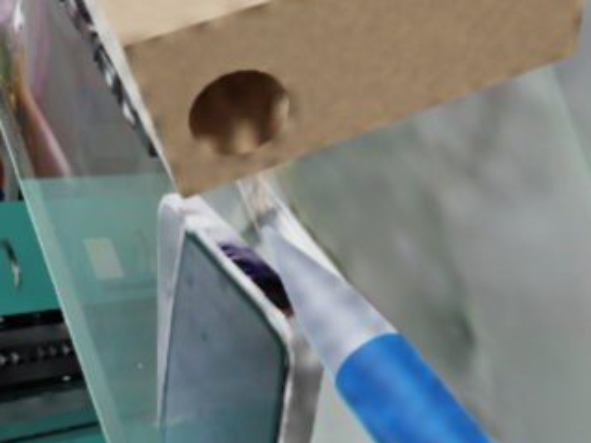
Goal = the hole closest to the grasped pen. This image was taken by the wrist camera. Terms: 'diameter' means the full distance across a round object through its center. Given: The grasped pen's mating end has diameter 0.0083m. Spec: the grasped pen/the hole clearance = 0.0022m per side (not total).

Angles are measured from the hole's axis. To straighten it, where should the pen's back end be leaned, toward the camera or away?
It should be leaned away from the camera.
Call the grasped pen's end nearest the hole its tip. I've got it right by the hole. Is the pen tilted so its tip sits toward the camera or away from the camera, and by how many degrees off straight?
Tip away from the camera, 5°
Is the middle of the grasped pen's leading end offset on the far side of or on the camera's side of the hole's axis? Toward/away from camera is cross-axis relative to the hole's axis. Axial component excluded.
camera's side
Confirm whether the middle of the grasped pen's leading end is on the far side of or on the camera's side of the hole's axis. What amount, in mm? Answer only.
5 mm to the camera's side
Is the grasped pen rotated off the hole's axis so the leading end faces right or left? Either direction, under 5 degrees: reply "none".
left
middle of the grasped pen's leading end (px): (265, 229)
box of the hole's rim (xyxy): [188, 69, 289, 155]
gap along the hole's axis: 21 mm
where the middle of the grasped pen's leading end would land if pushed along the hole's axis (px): (194, 100)
